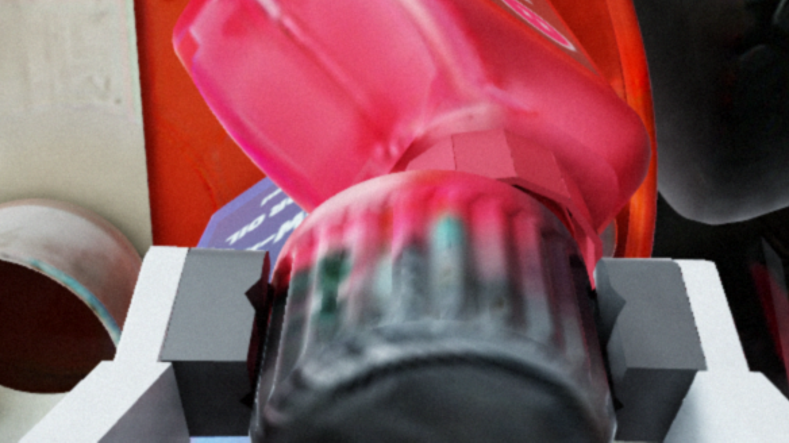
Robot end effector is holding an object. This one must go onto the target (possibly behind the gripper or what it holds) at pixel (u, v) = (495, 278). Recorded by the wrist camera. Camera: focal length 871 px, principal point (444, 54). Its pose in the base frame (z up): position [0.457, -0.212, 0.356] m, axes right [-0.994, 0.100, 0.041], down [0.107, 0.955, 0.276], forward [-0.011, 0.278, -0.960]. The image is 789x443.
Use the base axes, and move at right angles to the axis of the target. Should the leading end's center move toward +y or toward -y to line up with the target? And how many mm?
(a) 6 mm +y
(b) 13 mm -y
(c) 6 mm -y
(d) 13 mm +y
d
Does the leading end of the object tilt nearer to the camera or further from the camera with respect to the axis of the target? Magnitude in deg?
Nearer, 9 degrees
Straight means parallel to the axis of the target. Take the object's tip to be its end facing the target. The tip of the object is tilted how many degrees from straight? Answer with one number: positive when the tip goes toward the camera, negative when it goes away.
+9°
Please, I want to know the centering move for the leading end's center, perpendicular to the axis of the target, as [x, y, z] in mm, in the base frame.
[-10.7, 13.2, 0.0]
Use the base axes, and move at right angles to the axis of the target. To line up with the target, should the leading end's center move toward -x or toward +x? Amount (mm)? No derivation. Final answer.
-x, 11 mm
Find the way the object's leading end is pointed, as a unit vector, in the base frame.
[-0.03, -0.16, -0.99]
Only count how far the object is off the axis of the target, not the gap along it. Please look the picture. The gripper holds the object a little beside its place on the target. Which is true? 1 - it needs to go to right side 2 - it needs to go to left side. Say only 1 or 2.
1
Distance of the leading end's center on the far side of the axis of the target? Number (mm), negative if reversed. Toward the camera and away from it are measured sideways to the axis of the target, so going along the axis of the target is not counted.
-13
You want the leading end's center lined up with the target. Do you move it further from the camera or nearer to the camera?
Further
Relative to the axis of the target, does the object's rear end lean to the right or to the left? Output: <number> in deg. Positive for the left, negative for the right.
2
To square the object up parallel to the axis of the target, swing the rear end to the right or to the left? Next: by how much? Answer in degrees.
Right, 2 degrees
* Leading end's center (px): (430, 304)
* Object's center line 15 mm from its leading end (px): (432, 387)
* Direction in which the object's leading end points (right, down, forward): [-0.03, -0.42, 0.90]
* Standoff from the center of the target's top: 27 mm
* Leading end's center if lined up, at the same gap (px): (514, 377)
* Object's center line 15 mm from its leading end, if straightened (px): (433, 372)
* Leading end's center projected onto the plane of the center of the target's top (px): (426, 216)
